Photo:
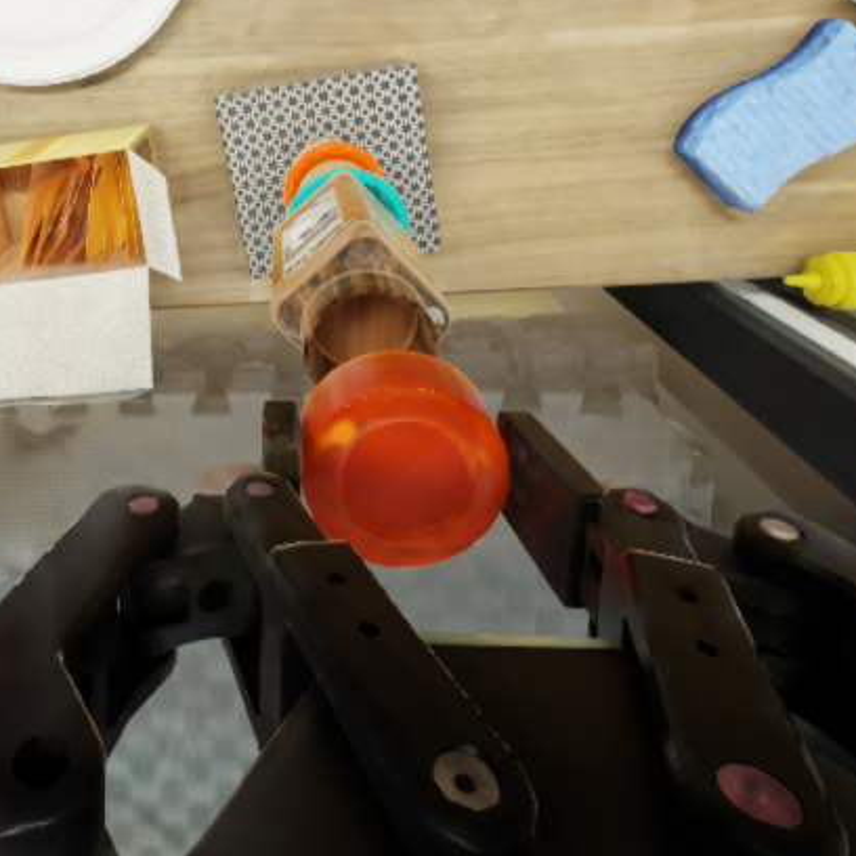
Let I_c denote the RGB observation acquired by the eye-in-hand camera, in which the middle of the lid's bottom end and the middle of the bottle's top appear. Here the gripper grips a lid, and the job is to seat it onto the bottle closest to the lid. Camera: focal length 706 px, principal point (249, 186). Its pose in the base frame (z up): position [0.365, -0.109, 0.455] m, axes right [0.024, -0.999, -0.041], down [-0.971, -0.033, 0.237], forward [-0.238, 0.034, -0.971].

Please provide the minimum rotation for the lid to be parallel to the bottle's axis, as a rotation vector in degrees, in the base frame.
[-1, 0, 0]
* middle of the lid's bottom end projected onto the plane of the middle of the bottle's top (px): (373, 366)
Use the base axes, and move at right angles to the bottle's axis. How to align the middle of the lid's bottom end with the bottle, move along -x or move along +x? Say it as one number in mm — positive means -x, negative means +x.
-4.5
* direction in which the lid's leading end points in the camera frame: [0.02, -0.23, 0.97]
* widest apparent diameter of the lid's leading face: 194 px
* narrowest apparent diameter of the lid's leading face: 172 px
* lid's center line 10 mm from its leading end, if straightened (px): (400, 465)
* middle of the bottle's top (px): (370, 351)
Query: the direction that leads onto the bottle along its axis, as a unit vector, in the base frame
[0.00, 0.00, -1.00]
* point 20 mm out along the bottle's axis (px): (380, 389)
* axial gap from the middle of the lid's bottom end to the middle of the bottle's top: 34.1 mm
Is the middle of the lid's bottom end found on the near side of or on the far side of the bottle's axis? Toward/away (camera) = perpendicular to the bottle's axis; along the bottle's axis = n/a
far side
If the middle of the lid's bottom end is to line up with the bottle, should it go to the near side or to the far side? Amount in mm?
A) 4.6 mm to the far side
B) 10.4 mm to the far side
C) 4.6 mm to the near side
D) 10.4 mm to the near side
C
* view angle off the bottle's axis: 28°
